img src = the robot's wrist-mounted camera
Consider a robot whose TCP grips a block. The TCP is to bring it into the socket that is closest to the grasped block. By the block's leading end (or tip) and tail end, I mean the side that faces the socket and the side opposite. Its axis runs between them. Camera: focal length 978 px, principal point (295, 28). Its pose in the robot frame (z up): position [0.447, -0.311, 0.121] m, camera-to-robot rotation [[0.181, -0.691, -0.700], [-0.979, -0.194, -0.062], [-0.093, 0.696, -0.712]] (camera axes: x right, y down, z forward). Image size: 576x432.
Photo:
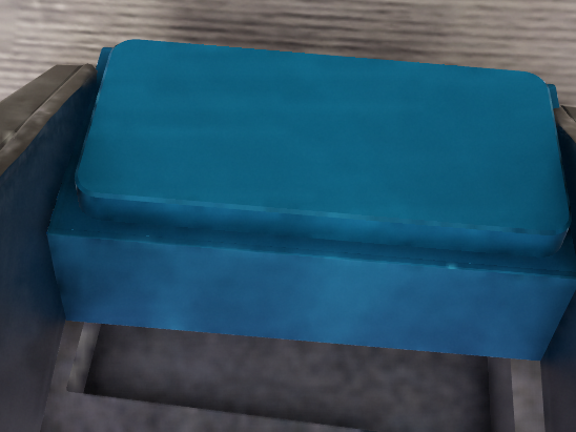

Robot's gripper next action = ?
It's lined up and straight, so push it straight in.

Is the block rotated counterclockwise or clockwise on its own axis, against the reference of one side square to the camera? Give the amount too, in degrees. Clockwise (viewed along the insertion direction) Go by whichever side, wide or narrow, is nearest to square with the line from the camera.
Counterclockwise, 3°

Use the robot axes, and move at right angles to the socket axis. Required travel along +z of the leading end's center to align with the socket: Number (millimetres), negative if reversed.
-0.2

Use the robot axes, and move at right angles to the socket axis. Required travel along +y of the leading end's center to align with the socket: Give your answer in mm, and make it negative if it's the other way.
-0.1

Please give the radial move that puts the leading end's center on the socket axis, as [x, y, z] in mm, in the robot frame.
[0.0, -0.1, -0.2]

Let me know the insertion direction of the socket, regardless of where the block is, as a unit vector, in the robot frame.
[-1.00, -0.10, 0.00]
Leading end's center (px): (313, 239)
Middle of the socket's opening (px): (300, 314)
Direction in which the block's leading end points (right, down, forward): [-0.05, 0.73, 0.68]
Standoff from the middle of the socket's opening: 21.5 mm
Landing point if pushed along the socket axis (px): (300, 315)
